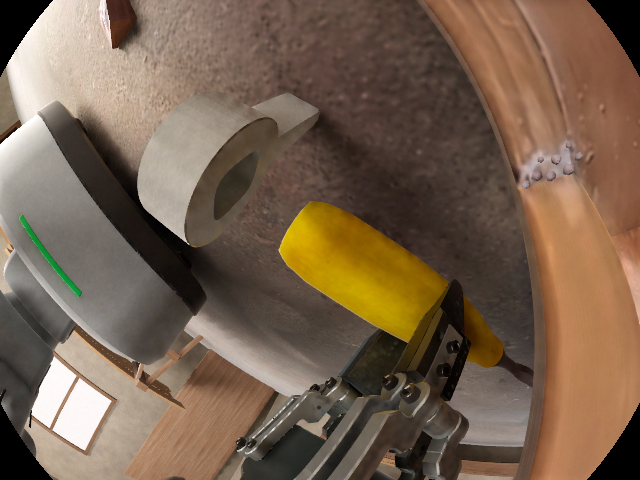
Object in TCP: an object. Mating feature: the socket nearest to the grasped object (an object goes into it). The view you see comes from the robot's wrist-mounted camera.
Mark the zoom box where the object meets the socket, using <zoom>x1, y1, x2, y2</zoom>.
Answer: <zoom>180, 110, 470, 400</zoom>
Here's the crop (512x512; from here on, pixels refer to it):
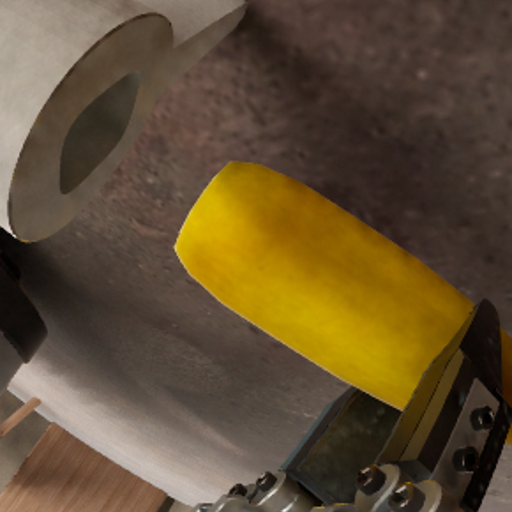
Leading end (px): (198, 202)
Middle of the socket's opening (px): (99, 133)
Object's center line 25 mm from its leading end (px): (282, 257)
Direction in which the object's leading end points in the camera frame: [-0.84, -0.54, -0.06]
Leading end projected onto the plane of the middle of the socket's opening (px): (97, 136)
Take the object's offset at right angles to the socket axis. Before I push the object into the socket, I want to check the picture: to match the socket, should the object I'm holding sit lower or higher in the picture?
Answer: higher
